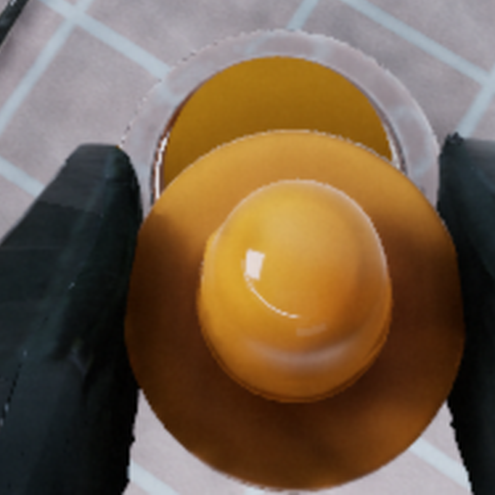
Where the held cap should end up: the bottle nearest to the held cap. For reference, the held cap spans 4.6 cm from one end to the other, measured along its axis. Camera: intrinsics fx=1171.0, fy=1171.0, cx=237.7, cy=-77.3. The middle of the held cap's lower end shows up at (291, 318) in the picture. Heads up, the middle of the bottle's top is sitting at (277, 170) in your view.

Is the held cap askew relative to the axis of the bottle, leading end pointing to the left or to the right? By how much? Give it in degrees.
Left, 0.2°

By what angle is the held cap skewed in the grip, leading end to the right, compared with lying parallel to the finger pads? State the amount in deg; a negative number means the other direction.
0.7

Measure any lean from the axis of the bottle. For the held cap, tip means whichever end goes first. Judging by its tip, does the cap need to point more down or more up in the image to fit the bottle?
up

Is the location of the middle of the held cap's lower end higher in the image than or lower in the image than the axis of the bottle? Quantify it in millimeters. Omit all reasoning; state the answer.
Lower, 15.1 mm

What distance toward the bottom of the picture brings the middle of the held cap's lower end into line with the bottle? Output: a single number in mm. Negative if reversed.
-15.1
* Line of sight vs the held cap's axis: 4.6°
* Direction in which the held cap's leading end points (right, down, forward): [0.03, 0.39, 0.92]

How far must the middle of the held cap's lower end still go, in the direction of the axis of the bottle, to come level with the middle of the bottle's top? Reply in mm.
Can't tell exactly from nearly end-on: roughly 0 to 10 mm. A look from the side would settle it.
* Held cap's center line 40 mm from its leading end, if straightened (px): (294, 352)
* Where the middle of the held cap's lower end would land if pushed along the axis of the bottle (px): (290, 315)
